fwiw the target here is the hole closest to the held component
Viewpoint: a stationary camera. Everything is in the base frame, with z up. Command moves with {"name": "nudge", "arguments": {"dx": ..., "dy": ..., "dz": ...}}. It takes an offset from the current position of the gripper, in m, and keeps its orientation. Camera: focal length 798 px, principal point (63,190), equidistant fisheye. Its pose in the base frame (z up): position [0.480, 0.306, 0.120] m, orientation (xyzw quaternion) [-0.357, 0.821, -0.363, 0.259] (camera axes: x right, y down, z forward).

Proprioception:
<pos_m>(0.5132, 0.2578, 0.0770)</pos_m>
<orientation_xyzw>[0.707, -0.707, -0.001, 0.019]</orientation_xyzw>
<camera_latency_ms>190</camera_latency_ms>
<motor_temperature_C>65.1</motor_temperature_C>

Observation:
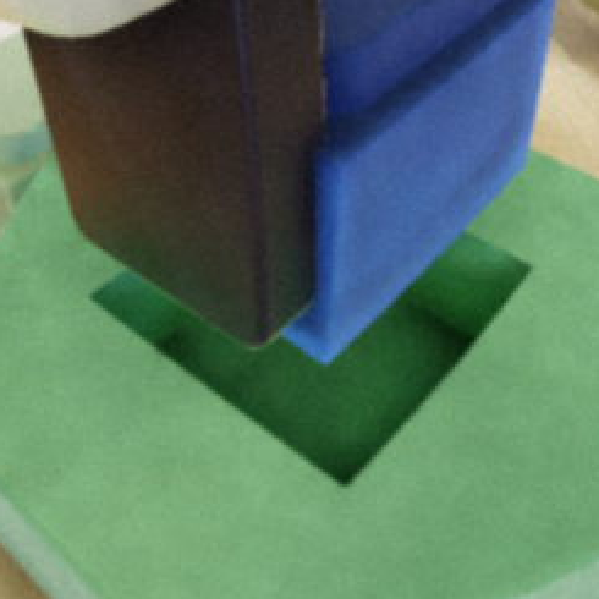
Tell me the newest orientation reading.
[0.707, -0.707, -0.001, 0.019]
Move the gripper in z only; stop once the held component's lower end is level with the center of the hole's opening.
{"name": "nudge", "arguments": {"dx": 0.0000, "dy": 0.0000, "dz": -0.0107}}
